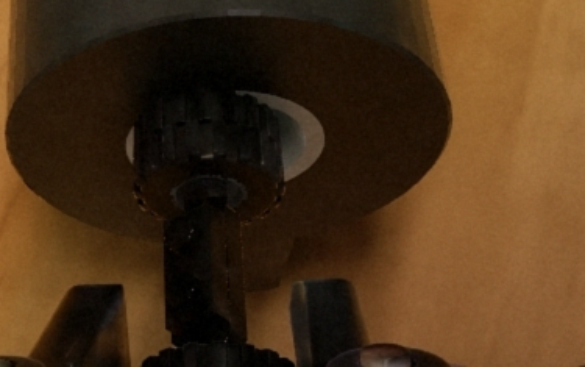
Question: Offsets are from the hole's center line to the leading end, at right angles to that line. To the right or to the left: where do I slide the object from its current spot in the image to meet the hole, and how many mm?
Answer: To the right, 2 mm

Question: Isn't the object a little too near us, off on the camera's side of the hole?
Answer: Yes

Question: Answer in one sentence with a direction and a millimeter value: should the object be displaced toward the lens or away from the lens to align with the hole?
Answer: It should be displaced 9 mm away from the lens.
